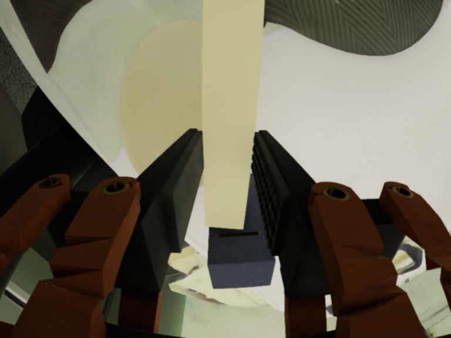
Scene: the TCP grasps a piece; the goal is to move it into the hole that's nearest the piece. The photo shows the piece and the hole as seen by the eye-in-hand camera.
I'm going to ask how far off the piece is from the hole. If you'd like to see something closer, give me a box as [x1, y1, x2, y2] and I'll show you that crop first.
[140, 70, 340, 270]
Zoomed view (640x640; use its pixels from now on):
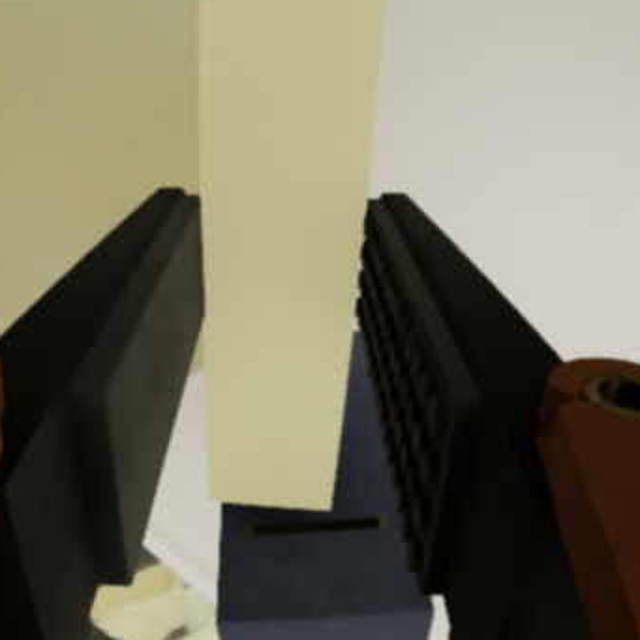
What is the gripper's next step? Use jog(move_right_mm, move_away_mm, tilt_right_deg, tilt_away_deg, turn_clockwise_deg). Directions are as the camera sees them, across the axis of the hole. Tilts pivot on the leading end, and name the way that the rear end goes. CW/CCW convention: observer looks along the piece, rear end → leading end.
jog(9.2, -2.3, -5, 0, -6)
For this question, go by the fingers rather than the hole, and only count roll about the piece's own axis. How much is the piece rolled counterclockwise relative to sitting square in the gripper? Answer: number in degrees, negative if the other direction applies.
-3
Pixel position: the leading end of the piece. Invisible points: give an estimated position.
[269, 504]
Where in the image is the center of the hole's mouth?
[316, 526]
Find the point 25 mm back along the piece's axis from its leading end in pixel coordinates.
[273, 412]
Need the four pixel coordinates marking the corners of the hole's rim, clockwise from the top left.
[253, 524], [378, 517], [379, 527], [252, 535]
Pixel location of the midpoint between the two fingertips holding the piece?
[280, 259]
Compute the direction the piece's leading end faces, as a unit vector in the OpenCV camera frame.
[-0.03, 0.84, 0.54]
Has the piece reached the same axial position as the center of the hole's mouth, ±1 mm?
no
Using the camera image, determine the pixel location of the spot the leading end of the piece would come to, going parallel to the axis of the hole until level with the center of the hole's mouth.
[271, 521]
